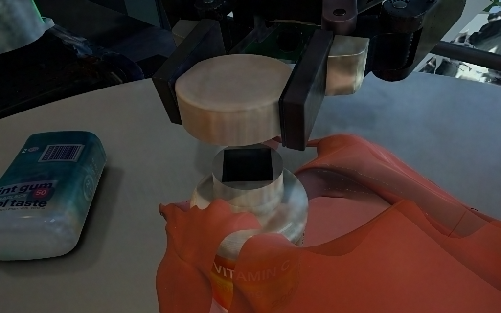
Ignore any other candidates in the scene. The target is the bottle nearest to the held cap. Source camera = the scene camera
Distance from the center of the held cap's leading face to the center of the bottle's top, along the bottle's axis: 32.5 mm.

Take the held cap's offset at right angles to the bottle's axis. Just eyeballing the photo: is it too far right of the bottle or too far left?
It's too far left.
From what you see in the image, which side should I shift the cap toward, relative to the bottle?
The right
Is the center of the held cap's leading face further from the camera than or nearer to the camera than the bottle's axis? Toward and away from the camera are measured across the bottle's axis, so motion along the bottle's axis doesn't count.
nearer
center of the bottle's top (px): (247, 164)
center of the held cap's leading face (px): (238, 111)
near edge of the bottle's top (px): (249, 190)
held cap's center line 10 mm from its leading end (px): (236, 85)
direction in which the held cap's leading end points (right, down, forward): [0.04, 0.77, 0.63]
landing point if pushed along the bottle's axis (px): (242, 179)
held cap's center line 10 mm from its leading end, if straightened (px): (236, 85)
